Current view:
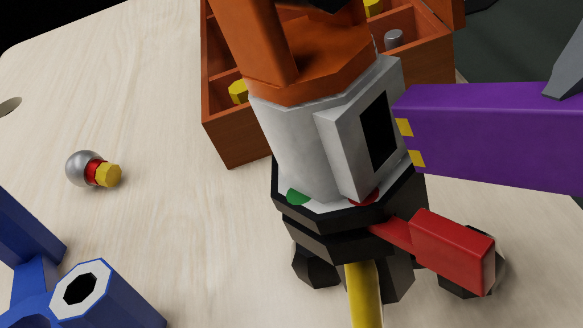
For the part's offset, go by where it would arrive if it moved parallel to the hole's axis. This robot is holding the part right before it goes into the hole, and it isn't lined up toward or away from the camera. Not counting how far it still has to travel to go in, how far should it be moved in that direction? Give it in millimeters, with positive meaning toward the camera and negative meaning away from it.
-4 mm
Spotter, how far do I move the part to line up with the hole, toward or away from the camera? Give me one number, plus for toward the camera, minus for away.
-4 mm
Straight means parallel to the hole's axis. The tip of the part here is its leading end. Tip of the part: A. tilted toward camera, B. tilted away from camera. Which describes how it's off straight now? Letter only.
B
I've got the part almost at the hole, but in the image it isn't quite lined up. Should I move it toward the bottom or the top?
bottom
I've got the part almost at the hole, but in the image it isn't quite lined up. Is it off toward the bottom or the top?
top
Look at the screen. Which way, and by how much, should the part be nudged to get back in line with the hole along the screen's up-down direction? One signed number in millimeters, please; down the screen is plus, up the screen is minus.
+4 mm
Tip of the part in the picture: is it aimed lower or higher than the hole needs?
lower
